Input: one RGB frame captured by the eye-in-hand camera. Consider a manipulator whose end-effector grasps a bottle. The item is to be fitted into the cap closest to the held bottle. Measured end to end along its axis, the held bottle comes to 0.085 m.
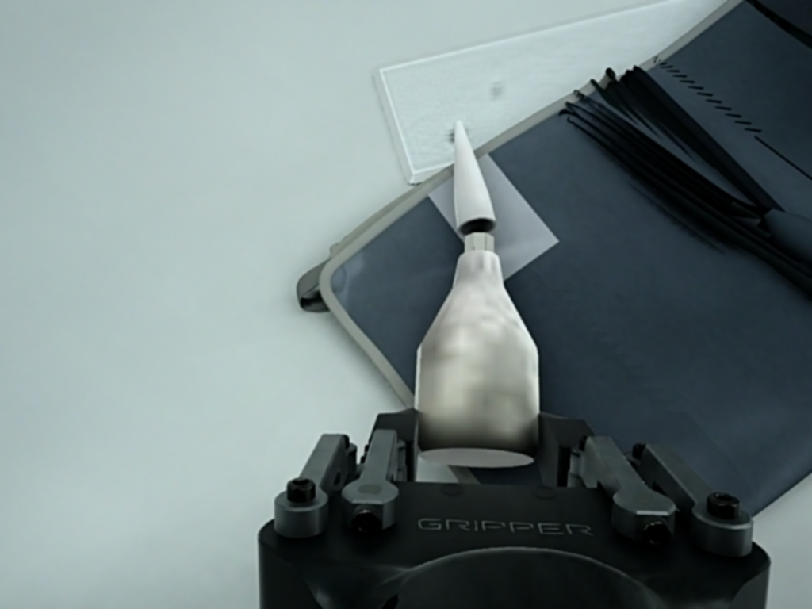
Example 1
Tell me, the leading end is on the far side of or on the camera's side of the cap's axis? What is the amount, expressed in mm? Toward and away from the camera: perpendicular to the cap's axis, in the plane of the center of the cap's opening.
0.7 mm to the far side
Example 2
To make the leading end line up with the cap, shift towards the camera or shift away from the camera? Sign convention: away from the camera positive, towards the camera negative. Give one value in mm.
-0.7
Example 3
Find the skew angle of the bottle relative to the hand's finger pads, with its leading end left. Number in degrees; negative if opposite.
-1
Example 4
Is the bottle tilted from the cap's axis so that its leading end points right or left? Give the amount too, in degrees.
10° right
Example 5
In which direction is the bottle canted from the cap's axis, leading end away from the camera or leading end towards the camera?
Away
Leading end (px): (479, 239)
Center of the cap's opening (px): (476, 227)
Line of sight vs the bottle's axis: 61°
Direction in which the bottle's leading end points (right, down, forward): [0.06, -0.92, 0.38]
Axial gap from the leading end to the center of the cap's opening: 5.0 mm
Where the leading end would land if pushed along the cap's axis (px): (477, 228)
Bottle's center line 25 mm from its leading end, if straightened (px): (489, 297)
